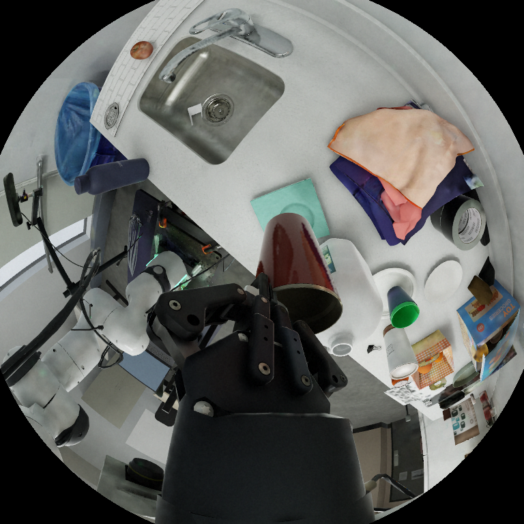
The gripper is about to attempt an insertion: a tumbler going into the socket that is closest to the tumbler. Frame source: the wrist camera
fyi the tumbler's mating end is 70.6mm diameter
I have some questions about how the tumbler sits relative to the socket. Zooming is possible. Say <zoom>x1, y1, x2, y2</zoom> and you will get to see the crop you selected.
<zoom>110, 120, 350, 360</zoom>
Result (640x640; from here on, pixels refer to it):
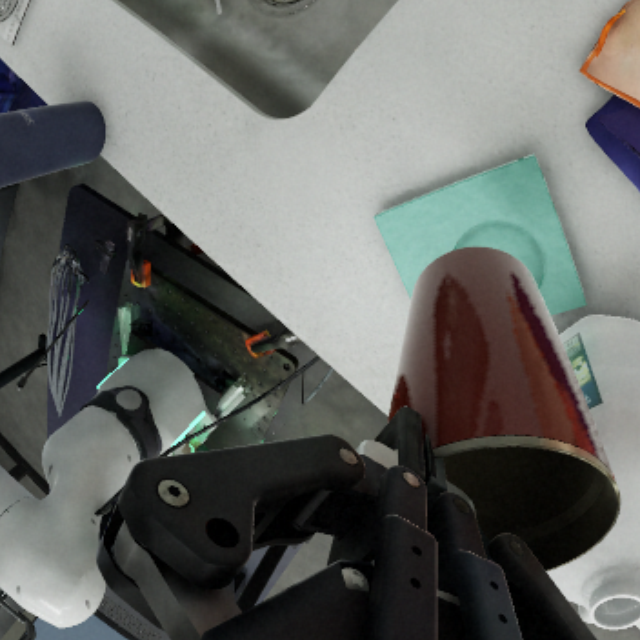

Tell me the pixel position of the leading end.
(475, 301)

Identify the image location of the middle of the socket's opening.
(497, 266)

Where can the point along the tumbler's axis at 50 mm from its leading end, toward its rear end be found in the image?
(481, 360)

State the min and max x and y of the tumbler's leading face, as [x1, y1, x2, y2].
[412, 245, 537, 350]

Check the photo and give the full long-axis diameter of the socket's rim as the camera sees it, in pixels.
94 px

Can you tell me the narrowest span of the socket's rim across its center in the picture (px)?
89 px

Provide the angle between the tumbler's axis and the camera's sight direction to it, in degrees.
33°

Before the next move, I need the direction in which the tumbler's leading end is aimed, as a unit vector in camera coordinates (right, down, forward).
[0.05, -0.66, 0.75]

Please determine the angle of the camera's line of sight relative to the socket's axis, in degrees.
17°

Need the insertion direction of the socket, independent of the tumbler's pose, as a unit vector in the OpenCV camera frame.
[0.24, -0.47, 0.85]

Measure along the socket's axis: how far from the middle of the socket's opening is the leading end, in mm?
Hard to tell from this far: about 116 to 159 mm. A closer look would settle it.

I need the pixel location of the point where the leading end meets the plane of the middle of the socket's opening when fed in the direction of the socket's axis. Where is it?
(496, 240)

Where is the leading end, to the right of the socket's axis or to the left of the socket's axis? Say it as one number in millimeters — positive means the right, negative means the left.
-7.2

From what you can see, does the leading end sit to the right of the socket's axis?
No

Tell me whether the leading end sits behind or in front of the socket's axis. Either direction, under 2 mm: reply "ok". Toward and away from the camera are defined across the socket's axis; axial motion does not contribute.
In front

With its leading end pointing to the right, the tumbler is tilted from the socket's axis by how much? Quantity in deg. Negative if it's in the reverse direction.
-14

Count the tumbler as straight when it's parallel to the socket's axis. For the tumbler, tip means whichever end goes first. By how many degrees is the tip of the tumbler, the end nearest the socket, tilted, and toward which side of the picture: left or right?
14° to the left

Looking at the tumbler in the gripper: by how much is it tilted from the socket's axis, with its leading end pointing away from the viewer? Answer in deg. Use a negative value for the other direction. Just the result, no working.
-10

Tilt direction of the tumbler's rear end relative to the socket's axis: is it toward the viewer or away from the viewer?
Away
